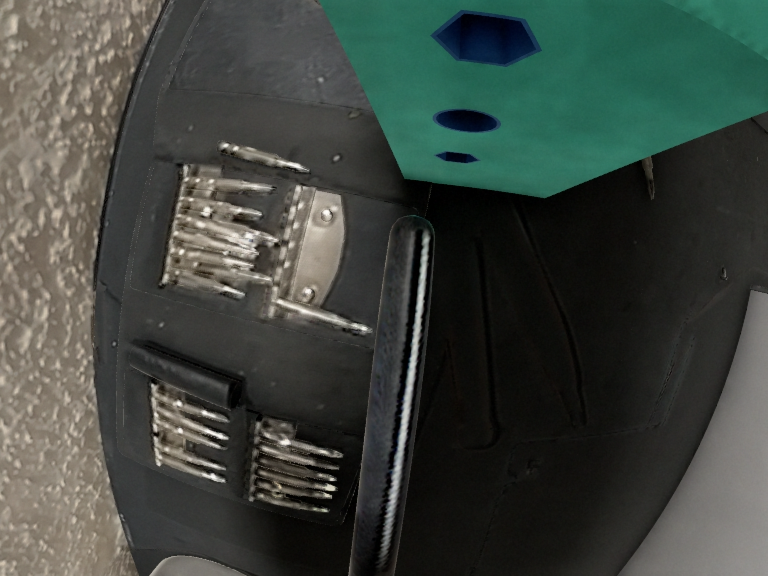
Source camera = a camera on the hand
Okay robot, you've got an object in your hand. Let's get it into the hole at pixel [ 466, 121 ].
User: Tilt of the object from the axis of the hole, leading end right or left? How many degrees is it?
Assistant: 0.7° left
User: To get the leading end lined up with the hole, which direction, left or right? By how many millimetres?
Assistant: 5.8 mm right
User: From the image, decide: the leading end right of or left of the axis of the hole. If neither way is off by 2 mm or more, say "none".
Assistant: Left
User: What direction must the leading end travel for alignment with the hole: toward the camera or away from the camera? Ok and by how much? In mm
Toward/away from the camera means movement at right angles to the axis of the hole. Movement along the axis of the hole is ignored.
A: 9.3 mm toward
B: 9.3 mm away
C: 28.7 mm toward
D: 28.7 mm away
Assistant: B
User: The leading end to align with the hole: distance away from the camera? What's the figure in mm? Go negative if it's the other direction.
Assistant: +9.3
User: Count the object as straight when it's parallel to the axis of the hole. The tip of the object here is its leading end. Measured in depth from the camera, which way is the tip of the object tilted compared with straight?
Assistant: Away from the camera
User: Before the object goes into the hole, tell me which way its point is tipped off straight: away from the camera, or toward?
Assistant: Away
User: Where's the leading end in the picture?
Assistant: (414, 214)
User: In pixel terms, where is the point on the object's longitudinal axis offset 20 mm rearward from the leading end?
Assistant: (396, 379)
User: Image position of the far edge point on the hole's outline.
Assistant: (464, 131)
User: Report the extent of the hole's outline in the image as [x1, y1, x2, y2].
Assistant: [436, 110, 497, 131]
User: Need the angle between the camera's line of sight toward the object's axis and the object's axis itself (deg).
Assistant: 79.9
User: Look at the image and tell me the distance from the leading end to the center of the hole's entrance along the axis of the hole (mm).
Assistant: 15.8
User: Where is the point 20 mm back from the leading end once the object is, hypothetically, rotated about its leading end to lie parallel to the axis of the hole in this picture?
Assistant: (396, 374)
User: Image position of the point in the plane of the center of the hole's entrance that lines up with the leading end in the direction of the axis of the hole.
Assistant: (426, 92)
